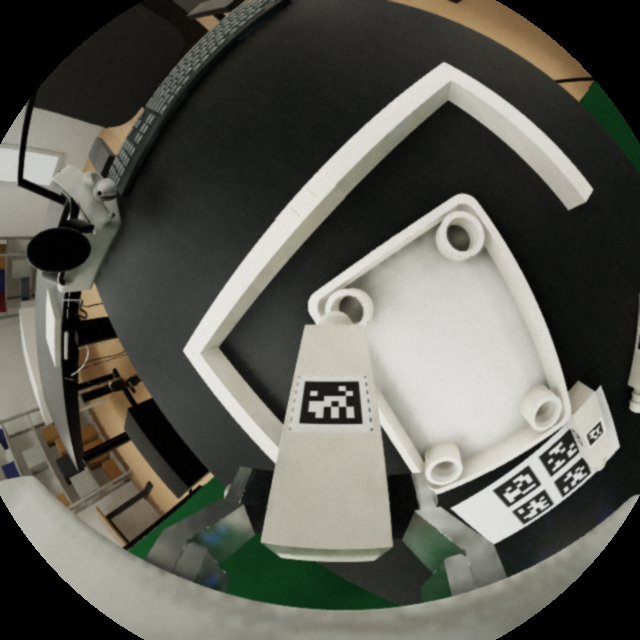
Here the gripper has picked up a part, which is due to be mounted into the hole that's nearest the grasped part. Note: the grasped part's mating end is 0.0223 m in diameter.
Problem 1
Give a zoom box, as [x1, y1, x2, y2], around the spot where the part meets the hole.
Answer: [230, 250, 380, 400]
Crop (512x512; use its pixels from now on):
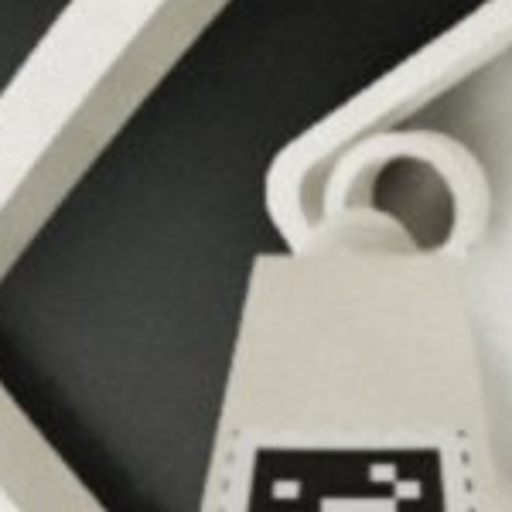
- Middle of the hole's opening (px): (399, 212)
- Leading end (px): (359, 254)
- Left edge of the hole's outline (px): (343, 210)
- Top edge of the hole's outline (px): (399, 153)
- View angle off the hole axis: 14°
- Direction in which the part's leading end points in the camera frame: [0.06, -0.48, 0.87]
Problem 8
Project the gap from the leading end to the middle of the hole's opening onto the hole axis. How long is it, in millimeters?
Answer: Can't tell exactly from nearly end-on: about 17 to 36 mm. A side view would help.
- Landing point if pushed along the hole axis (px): (391, 236)
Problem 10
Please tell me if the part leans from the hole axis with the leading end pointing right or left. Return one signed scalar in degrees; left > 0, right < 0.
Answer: 14
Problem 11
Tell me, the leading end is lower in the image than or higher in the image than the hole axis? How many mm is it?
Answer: 5 mm lower
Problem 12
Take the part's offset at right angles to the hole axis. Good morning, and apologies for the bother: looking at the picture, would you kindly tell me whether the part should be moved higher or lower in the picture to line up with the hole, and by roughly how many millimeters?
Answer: Higher, by 5 mm
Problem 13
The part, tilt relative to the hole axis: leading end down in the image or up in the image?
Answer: Up
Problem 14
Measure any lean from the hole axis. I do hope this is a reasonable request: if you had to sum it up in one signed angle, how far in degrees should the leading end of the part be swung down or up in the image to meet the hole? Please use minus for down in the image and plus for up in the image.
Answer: -21°
